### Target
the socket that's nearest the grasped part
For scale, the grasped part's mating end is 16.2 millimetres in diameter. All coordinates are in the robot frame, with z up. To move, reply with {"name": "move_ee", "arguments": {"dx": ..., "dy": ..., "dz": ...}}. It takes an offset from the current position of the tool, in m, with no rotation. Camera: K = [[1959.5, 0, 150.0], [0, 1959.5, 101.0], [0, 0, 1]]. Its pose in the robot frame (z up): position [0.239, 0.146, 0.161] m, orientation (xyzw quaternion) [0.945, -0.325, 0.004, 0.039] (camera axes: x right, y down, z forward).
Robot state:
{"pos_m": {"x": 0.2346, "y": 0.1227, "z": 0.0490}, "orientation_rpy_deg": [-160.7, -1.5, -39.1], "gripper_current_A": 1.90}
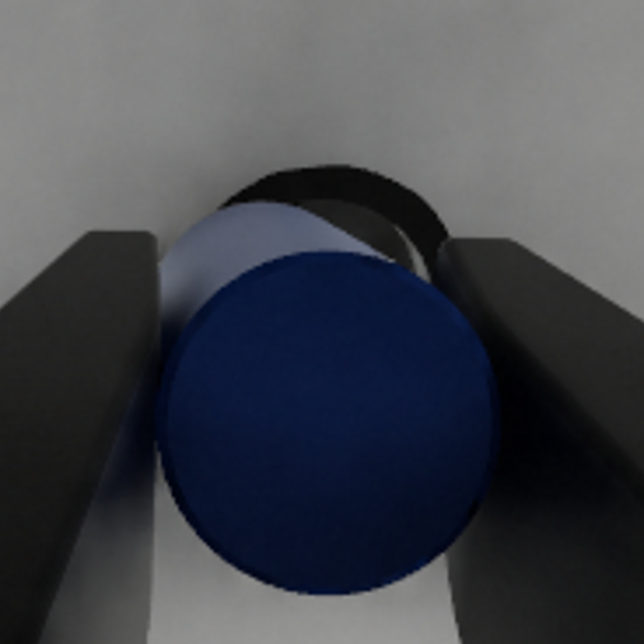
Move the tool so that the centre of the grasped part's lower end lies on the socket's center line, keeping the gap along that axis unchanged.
{"name": "move_ee", "arguments": {"dx": 0.0033, "dy": -0.0036, "dz": 0.0000}}

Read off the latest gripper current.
1.90 A

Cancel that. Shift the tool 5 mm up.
{"name": "move_ee", "arguments": {"dx": 0.0000, "dy": 0.0000, "dz": 0.0050}}
